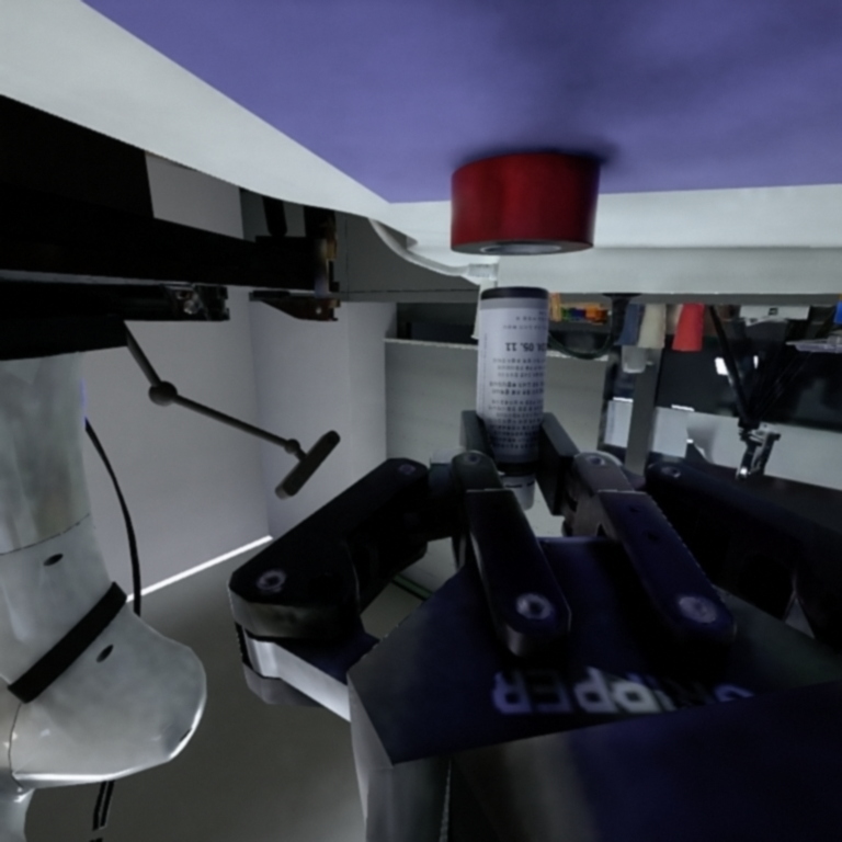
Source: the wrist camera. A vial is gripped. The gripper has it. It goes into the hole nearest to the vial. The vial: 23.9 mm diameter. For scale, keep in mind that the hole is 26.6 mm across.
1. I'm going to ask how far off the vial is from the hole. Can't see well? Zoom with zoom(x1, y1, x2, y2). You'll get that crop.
zoom(340, 230, 700, 590)
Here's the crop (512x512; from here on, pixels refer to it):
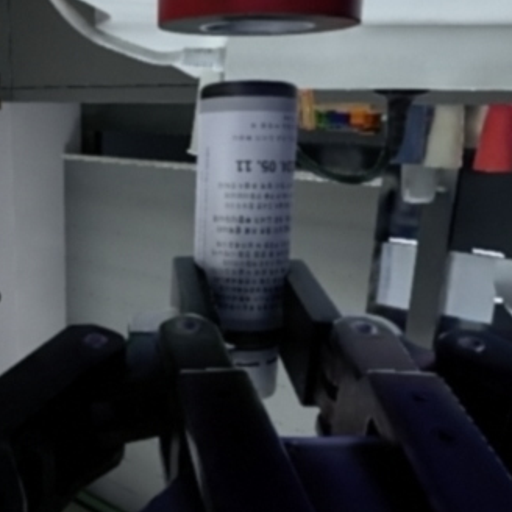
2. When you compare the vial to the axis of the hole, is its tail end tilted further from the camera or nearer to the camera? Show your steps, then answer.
If it were straight, the vial would be seen about 89° from end-on
It's seen about 84° from end-on
Its tail end leans 89 - 84 = 5° nearer to the camera, so its leading end points further from the camera
So: Nearer
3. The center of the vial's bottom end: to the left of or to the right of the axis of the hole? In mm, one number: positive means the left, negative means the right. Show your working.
Leading end at [249, 84], hole at [256, 27]
Gap along the axis ≈ 14.7 mm
Pushed straight in, it lands at [252, 20]
Its miss has a component of 4.0 px to the left
Scale that way ≈ 4.08 px/mm
Offset = 4.0 / 4.08 = 1.0 mm
So: 1.0
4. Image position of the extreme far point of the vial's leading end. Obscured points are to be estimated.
[248, 90]
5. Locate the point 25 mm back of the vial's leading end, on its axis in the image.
[244, 187]
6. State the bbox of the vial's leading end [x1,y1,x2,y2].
[200, 78, 298, 90]
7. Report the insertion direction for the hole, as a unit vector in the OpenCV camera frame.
[0.00, -0.96, -0.27]
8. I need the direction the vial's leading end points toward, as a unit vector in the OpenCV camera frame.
[0.01, -0.98, -0.18]
